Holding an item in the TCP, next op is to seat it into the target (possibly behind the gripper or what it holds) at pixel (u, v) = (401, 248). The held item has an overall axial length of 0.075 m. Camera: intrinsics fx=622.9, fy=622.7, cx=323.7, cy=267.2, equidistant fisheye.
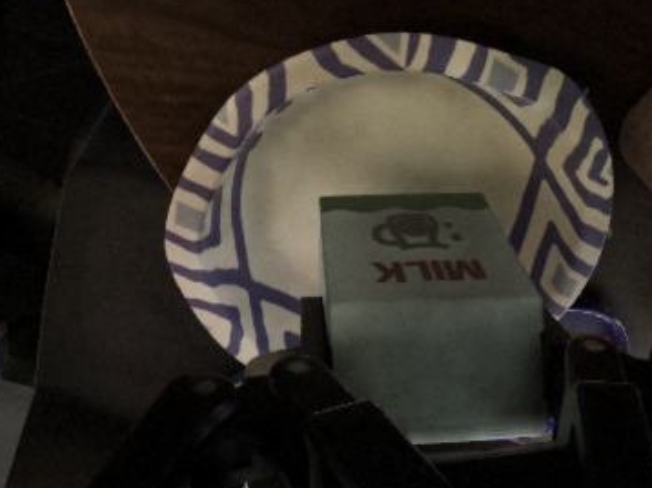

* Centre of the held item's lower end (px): (396, 260)
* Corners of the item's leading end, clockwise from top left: (317, 193), (481, 190), (462, 317), (319, 323)
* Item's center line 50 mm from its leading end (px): (423, 367)
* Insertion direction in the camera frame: [-0.06, -0.62, 0.78]
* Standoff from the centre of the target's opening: 4.6 mm
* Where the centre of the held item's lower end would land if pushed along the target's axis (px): (394, 251)

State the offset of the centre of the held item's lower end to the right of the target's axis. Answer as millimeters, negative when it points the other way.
-2.4

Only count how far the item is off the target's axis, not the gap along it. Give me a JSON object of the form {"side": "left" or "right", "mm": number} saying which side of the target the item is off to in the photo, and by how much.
{"side": "left", "mm": 2.4}

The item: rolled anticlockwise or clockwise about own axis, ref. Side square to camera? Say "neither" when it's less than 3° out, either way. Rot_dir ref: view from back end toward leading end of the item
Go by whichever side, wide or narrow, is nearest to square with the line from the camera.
Clockwise

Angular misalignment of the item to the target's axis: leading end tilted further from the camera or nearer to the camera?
Further

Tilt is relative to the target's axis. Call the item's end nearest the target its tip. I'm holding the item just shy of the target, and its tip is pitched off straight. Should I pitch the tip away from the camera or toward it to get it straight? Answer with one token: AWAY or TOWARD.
TOWARD

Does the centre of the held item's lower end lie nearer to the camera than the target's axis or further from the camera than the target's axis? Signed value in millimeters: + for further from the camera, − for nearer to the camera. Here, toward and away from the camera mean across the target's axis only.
0.7
